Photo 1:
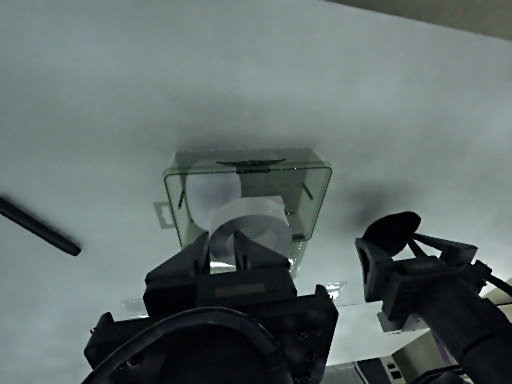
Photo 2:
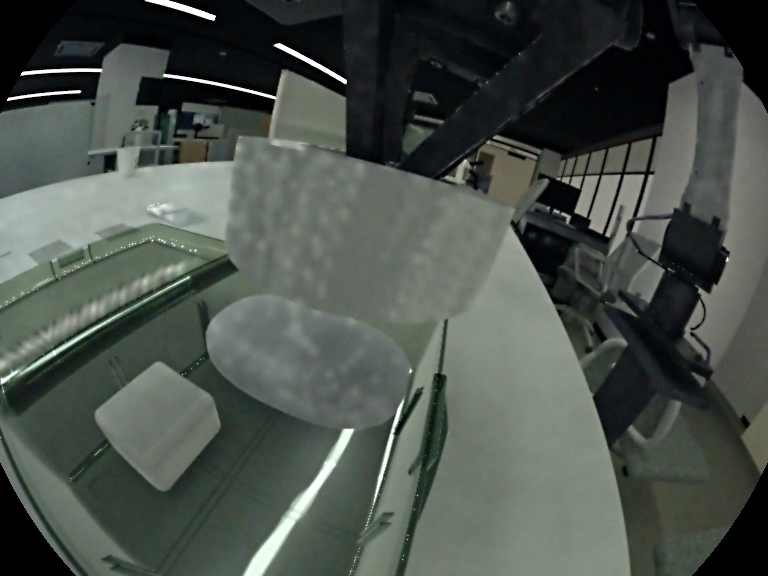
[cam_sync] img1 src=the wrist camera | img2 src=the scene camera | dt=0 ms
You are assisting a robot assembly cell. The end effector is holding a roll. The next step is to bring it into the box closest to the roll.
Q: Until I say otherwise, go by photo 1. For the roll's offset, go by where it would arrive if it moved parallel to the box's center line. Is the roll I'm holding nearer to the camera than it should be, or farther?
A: It's nearer than it should be.
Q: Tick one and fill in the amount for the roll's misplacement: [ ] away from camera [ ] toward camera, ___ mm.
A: Toward camera, 26 mm
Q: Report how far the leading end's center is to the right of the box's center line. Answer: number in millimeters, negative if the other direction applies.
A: -4
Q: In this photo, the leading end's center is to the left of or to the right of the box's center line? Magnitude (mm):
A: 4 mm left
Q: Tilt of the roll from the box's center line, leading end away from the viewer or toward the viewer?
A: Away
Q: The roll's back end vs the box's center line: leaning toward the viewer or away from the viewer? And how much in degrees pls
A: 2.9° toward
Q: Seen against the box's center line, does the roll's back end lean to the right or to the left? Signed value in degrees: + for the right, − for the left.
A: 0.4
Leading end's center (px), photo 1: (248, 224)
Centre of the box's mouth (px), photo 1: (250, 214)
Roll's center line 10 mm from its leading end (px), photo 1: (249, 233)
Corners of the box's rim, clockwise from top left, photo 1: (163, 175), (332, 167), (309, 240), (183, 252)
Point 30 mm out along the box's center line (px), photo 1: (255, 235)
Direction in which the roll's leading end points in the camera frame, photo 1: [-0.16, -0.59, 0.79]
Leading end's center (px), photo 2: (360, 244)
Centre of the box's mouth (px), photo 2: (255, 346)
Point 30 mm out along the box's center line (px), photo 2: (256, 255)
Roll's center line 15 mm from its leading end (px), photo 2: (376, 186)
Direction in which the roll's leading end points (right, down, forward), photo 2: [-0.27, 0.86, 0.43]
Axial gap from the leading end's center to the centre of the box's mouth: 38 mm
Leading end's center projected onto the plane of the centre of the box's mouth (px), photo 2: (339, 360)
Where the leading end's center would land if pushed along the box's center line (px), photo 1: (243, 197)
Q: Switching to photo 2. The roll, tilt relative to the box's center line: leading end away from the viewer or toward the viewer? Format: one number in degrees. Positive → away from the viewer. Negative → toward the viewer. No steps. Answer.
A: 1.2
